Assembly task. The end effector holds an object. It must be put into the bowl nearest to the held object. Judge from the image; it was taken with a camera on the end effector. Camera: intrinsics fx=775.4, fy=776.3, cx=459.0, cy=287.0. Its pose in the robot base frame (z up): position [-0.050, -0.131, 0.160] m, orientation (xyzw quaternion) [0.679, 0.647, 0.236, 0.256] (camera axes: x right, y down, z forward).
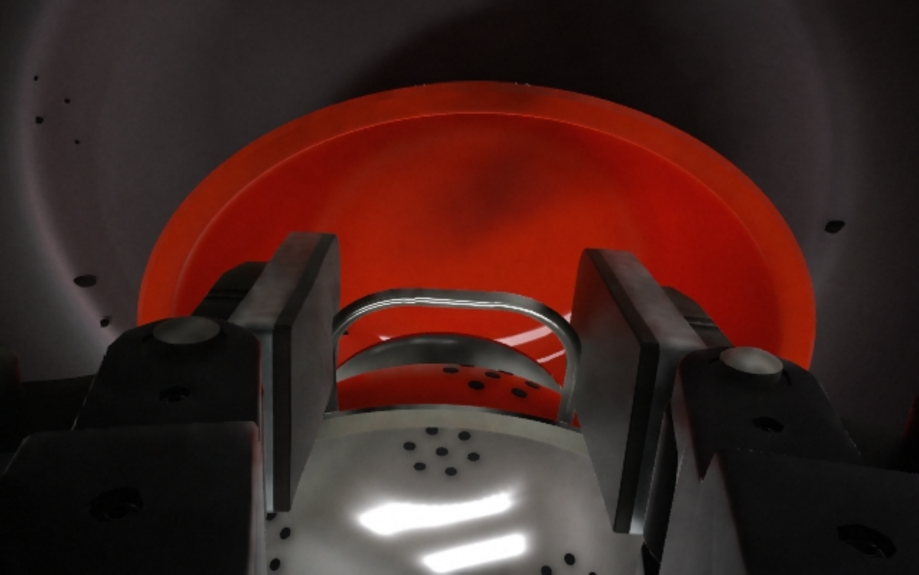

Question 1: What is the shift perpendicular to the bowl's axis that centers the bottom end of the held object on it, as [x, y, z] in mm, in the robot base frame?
[9.4, 6.7, 0.0]

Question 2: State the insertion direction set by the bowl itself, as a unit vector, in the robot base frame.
[0.00, 0.00, -1.00]

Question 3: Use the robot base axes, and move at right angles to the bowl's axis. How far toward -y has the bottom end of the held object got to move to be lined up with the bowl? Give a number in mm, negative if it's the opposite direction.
-6.7

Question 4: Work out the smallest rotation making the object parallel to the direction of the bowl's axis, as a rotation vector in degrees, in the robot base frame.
[0, 2, 0]

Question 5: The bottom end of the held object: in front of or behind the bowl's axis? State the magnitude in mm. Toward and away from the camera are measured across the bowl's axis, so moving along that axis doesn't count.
in front, 9.0 mm

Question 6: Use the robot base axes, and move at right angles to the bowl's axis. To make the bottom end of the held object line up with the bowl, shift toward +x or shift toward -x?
+x

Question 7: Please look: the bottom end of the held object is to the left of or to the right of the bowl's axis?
left

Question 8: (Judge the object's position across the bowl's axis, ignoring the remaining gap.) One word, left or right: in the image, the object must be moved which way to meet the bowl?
right

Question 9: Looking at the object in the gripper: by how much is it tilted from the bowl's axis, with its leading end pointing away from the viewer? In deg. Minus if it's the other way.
2
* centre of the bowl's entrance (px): (474, 387)
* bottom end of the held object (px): (442, 426)
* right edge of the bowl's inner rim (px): (784, 392)
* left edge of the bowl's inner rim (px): (164, 383)
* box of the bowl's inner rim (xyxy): [158, 106, 797, 552]
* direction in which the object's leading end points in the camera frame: [0.01, -0.63, 0.78]
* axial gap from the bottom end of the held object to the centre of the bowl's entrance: 19.7 mm
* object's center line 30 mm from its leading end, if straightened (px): (438, 550)
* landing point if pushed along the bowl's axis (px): (444, 362)
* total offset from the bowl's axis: 11.6 mm
